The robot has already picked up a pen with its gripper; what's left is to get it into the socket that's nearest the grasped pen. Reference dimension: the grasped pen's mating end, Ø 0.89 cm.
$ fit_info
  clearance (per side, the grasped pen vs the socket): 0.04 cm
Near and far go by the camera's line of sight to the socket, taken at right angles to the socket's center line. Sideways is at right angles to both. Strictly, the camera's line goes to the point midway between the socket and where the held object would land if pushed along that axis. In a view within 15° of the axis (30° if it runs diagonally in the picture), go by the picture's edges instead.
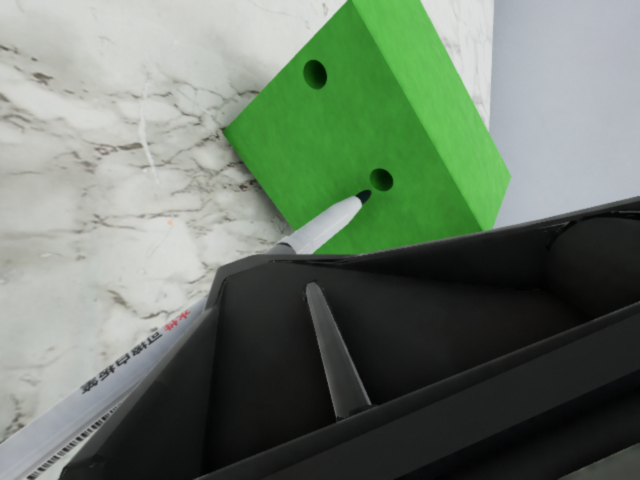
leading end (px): x=370, y=191
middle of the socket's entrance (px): x=381, y=180
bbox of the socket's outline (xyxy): [369, 168, 393, 191]
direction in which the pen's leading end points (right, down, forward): [0.68, -0.54, 0.50]
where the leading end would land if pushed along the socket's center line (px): x=375, y=186
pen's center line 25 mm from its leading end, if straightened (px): x=339, y=227

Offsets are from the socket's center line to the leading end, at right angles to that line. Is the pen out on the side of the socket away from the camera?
Yes

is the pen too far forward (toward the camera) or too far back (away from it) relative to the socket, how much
too far back, 4 mm

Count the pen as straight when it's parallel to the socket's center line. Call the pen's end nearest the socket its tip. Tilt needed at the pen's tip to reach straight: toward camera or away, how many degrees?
Away, 9°

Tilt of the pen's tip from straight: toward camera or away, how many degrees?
Toward, 9°

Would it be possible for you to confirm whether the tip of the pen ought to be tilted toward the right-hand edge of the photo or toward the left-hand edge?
It ought to be tilted toward the left-hand edge.

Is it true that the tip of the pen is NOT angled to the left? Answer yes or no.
yes
